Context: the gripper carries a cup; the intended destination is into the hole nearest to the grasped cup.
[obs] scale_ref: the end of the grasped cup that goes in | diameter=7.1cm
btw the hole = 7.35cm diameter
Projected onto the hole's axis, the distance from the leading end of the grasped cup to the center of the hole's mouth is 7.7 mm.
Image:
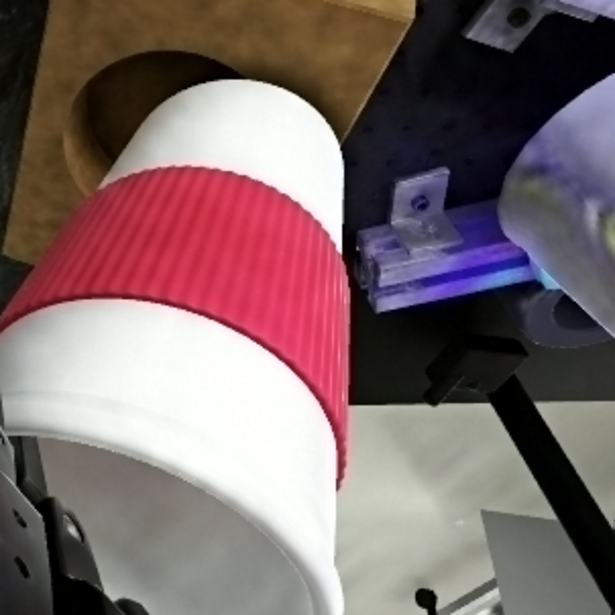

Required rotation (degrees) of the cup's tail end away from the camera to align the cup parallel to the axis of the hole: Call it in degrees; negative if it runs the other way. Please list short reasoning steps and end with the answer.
If it were straight, the cup would be seen about 34° from end-on
It's seen about 31° from end-on
Its tail end leans 34 - 31 = 3° closer to the camera, so its leading end points farther from the camera
So: +3

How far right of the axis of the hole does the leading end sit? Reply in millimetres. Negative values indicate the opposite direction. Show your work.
Leading end at [229, 174], hole at [165, 152]
Gap along the axis ≈ 7.7 mm
Pushed straight in, it lands at [233, 162]
Its miss has a component of 67.3 px right
Scale that way ≈ 3.0 px/mm
Offset = 67.3 / 3.0 = 22.4 mm
So: +22.4

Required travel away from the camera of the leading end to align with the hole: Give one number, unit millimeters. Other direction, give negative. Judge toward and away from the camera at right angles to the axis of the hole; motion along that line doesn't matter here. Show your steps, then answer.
Leading end at [229, 174], hole at [165, 152]
Gap along the axis ≈ 7.7 mm
Pushed straight in, it lands at [233, 162]
Its miss has a component of 9.5 px closer to the camera
Scale that way ≈ 2.57 px/mm
Offset = 9.5 / 2.57 = 3.7 mm
So: +3.7
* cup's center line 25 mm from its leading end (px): [215, 216]
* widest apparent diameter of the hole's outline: 217 px
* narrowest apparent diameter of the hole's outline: 186 px
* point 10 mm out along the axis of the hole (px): [158, 168]
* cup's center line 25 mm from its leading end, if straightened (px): [214, 219]
